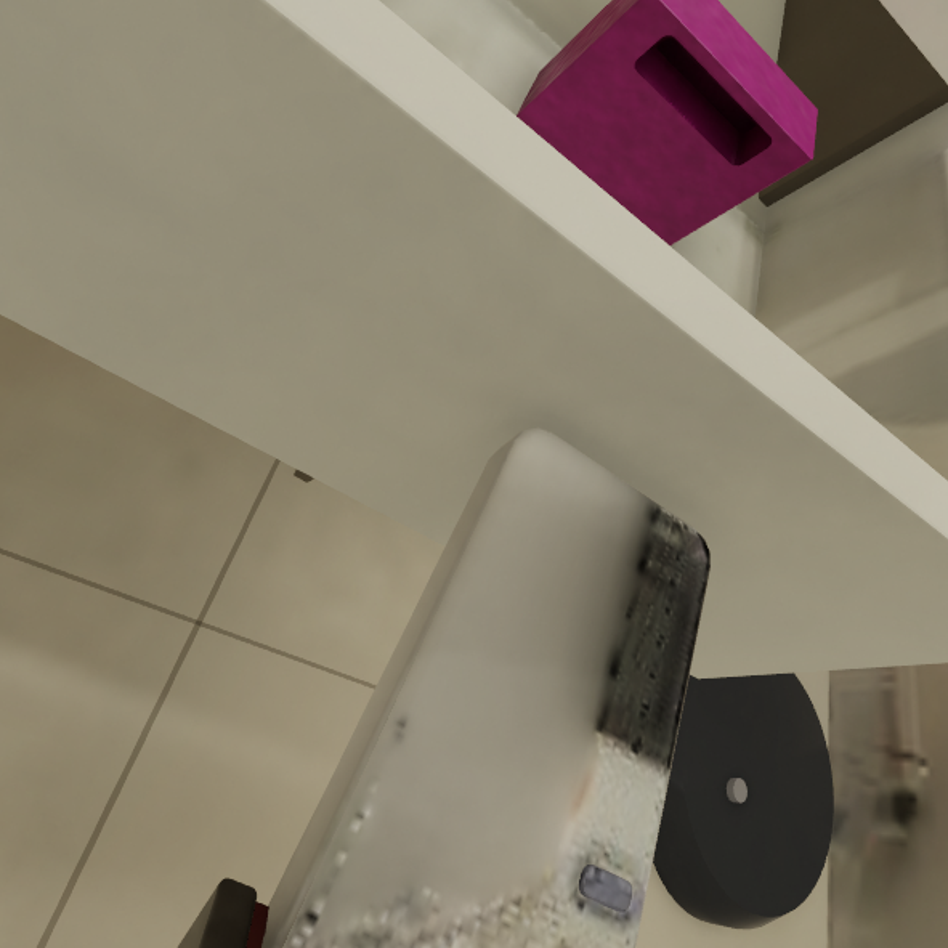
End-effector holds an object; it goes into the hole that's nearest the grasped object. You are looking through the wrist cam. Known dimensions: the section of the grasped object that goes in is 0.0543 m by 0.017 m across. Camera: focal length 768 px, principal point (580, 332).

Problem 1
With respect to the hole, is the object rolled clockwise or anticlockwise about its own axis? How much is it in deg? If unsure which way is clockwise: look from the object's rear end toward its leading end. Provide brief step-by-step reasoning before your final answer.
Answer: Across its leading end, its midline runs from (522, 433) to (688, 542)
Matched to the hole, that would run from (531, 427) to (677, 545)
So it's rolled about 9° anticlockwise
Final answer: anticlockwise, 9°
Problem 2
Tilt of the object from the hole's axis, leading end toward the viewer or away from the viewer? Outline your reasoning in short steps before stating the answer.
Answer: Leading end at (607, 489)
50 mm back along its center line: (534, 711)
If it were straight, that would be at (548, 722)
The difference has a component of 5.1 px toward the viewer
At about 1.25 px/mm, that's 5.1 / 1.25 = 4.1 mm
Its rear end leans asin(4.1 / 50) = 5° that way, so its leading end points away from the viewer
Final answer: away
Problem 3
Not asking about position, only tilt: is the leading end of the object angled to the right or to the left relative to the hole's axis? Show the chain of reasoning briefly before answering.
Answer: Leading end at (607, 489)
50 mm back along its center line: (534, 711)
If it were straight, that would be at (548, 722)
The difference has a component of 16.6 px to the left
At about 5.42 px/mm, that's 16.6 / 5.42 = 3.1 mm
Its rear end leans asin(3.1 / 50) = 4° that way, so its leading end points to the right
Final answer: right
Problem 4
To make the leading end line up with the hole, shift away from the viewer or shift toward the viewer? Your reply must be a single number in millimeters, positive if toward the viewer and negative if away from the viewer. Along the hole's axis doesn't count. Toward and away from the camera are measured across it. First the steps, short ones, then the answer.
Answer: Leading end at (607, 489), hole at (704, 104)
Gap along the axis ≈ 155.8 mm
Pushed straight in, it lands at (705, 103)
Its miss has a component of 1.6 px toward the viewer
Scale that way ≈ 2.48 px/mm
Offset = 1.6 / 2.48 = 0.6 mm
Final answer: -0.6
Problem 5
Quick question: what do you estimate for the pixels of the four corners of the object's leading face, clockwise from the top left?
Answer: (505, 446), (540, 418), (710, 532), (667, 551)
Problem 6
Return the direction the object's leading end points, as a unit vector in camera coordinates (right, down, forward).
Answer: [0.29, -0.68, 0.67]
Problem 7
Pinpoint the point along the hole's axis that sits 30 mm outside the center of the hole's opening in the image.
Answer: (691, 155)
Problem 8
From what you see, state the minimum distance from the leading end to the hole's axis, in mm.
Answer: 0.8 mm
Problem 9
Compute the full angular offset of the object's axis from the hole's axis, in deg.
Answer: 6°
